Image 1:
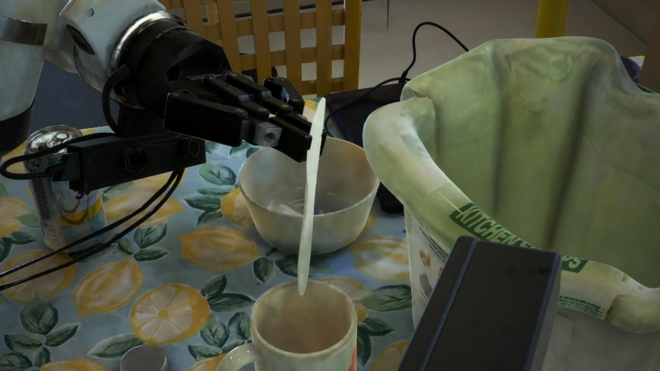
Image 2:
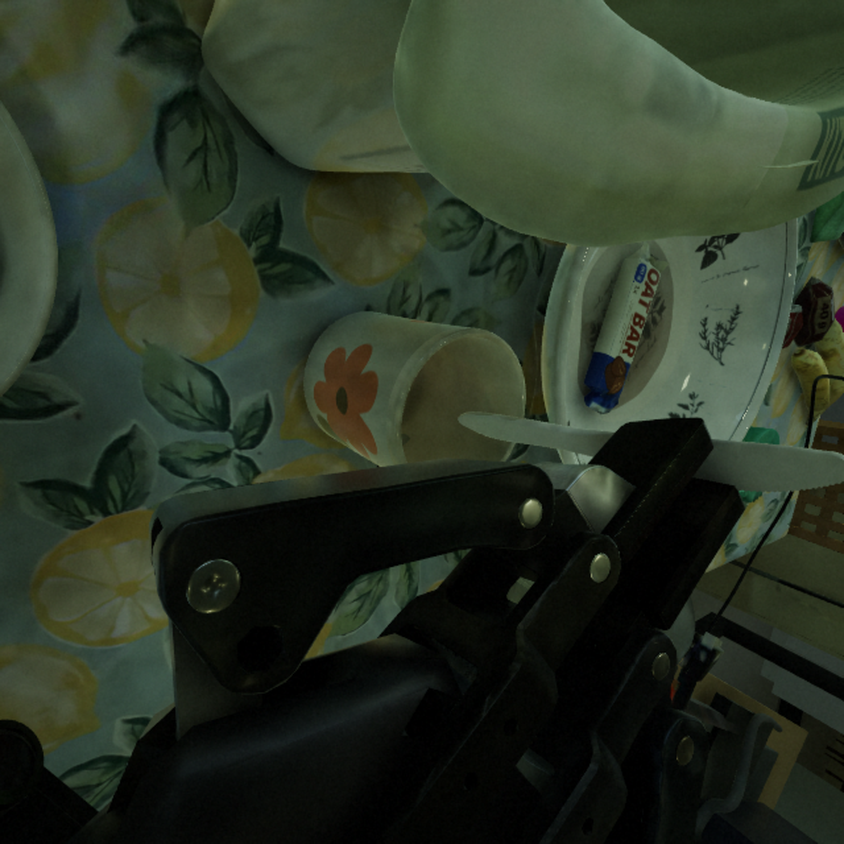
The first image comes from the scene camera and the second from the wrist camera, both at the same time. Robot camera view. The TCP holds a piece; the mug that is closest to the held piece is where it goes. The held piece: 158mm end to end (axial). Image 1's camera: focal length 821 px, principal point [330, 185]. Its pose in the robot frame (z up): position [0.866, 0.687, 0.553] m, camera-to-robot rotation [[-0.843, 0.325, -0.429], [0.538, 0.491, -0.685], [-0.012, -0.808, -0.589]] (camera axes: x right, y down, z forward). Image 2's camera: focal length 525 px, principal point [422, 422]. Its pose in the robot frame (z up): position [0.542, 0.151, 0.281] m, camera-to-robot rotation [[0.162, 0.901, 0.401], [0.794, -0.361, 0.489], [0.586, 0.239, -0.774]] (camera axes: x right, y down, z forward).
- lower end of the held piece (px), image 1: [301, 295]
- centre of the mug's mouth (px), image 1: [303, 316]
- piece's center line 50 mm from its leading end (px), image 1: [306, 236]
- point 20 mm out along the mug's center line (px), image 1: [302, 297]
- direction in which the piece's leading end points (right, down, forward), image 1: [-0.09, 0.94, 0.32]
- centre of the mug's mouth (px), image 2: [466, 416]
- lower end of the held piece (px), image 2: [459, 419]
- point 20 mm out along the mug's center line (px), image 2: [495, 426]
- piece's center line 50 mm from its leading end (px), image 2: [520, 429]
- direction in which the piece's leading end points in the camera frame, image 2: [-0.37, -0.07, 0.93]
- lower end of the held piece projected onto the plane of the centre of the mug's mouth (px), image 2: [446, 414]
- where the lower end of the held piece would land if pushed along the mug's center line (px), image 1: [301, 304]
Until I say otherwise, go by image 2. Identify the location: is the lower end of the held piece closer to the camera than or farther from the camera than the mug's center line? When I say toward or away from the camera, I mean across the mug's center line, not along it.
closer
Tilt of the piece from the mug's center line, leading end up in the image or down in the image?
down
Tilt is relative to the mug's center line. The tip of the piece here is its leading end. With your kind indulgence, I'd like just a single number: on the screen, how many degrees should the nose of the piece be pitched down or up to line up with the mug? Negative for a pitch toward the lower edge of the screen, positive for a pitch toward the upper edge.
+5°
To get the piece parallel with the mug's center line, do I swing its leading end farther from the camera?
no
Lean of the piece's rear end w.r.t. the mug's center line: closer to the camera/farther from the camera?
closer
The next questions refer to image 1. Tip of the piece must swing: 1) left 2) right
2
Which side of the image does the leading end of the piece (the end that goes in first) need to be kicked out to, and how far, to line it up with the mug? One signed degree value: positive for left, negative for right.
-7°
